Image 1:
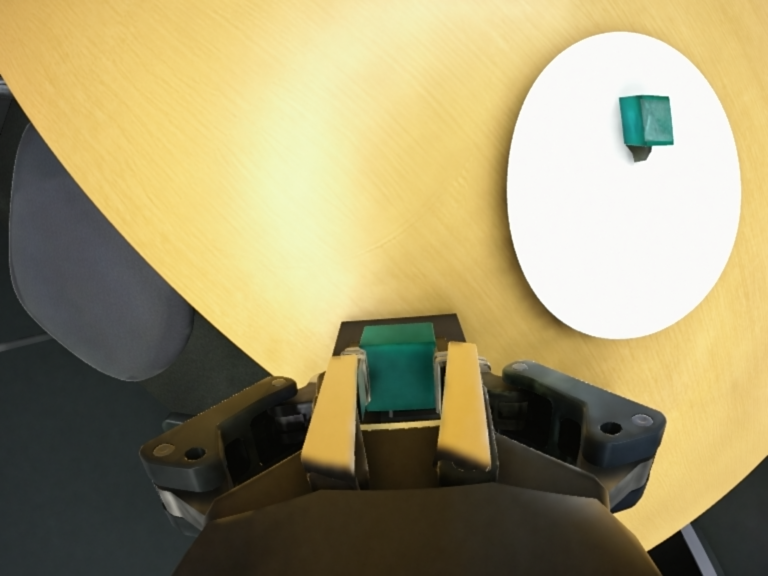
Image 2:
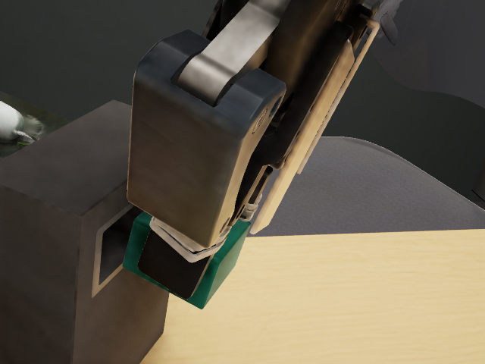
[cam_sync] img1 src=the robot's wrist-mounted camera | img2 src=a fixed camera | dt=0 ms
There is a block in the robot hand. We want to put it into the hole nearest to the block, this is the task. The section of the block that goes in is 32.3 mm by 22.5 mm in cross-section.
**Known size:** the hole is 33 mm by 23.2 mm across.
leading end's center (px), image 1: [402, 397]
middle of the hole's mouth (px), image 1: [423, 399]
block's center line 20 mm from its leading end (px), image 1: [399, 361]
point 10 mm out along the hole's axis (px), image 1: [422, 383]
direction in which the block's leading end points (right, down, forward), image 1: [0.09, 0.96, 0.27]
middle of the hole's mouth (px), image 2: [125, 237]
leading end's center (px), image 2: [149, 224]
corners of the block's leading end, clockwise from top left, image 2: [133, 218], [175, 183], [162, 228], [120, 267]
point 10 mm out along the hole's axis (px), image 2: [149, 246]
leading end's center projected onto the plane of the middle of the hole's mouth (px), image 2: [139, 220]
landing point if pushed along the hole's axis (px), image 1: [402, 403]
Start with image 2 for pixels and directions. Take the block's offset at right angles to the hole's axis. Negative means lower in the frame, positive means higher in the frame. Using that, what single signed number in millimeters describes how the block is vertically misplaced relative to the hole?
+7.7 mm
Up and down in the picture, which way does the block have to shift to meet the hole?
Down
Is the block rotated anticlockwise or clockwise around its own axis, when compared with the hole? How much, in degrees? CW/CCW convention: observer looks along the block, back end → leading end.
clockwise, 2°
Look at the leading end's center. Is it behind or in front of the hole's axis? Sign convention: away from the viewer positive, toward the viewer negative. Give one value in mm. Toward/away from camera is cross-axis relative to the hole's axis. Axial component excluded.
+6.8
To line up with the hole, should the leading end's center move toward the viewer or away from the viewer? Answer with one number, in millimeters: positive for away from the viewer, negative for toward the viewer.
-6.8
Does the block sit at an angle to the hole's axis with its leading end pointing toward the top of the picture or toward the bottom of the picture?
up
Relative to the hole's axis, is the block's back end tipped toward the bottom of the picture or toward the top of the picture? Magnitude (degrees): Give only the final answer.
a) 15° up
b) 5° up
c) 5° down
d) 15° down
c
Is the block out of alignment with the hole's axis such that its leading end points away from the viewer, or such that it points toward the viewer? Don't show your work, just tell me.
toward
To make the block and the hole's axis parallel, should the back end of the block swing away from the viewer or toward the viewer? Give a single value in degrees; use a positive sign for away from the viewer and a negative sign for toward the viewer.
-4
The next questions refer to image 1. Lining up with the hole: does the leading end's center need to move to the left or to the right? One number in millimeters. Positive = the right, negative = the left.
+10.1
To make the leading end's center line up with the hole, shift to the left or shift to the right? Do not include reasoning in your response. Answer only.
right
